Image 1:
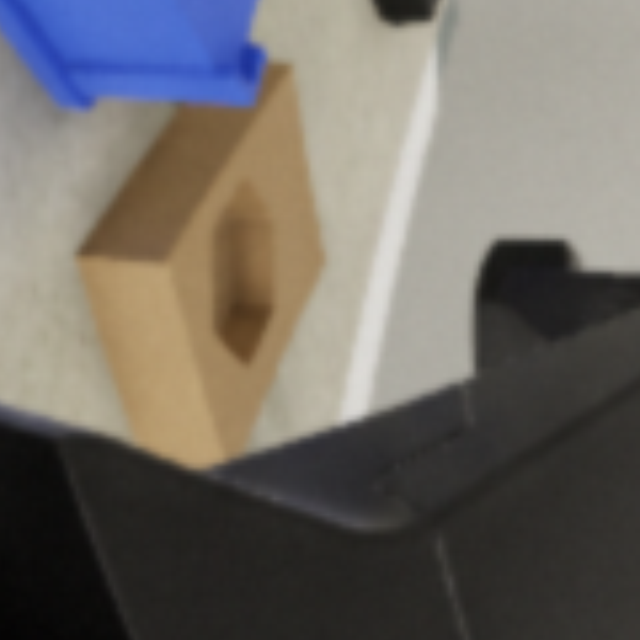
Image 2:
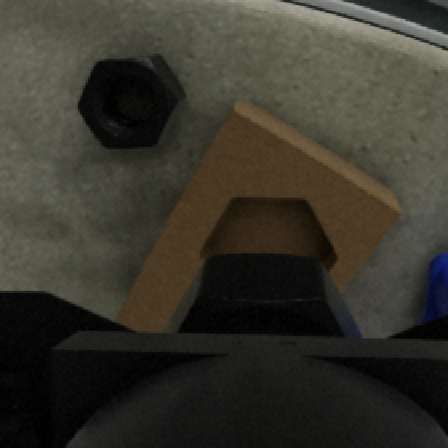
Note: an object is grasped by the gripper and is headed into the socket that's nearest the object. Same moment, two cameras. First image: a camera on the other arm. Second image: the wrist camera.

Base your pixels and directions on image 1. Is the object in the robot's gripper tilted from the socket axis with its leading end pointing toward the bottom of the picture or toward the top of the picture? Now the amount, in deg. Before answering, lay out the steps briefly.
Leading end at (490, 332)
10 mm back along its center line: (519, 333)
If it were straight, that would be at (519, 334)
The difference has a component of 0.9 px toward the top of the picture
At about 3.1 px/mm, that's 0.9 / 3.1 = 0.3 mm
Its tail end leans asin(0.3 / 10) = 2° that way, so its leading end points toward the bottom of the picture
Answer: down, 2°
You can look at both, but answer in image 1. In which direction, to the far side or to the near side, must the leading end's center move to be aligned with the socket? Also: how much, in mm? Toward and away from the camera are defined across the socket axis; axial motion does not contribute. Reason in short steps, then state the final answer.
Image 1: leading end at (490, 332), socket at (244, 272)
Image 2: leading end at (262, 331), socket at (268, 255)
Let g be the gap along the axis, d the offset away from image 1's camera, and s the offset downward in image 1
s ≈ 13.7 mm
In image 1 it looks 82.6 mm out along the axis: 0.92 g + 0.39 d - 0.01 s = 82.6
In image 2 it looks 0.7 mm across the axis (right is positive): -0.9 d - 0.44 s = 0.7
Solving: g = 93.1 mm, d = -7.5 mm
Answer: far side, 7.5 mm
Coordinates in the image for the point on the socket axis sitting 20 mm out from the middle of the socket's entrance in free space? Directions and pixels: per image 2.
(266, 274)
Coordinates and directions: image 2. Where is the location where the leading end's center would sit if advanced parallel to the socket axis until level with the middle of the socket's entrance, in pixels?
(273, 224)
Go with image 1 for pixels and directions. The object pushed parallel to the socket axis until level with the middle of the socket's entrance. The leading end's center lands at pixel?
(235, 312)
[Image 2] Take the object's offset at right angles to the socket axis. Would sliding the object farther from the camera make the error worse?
No
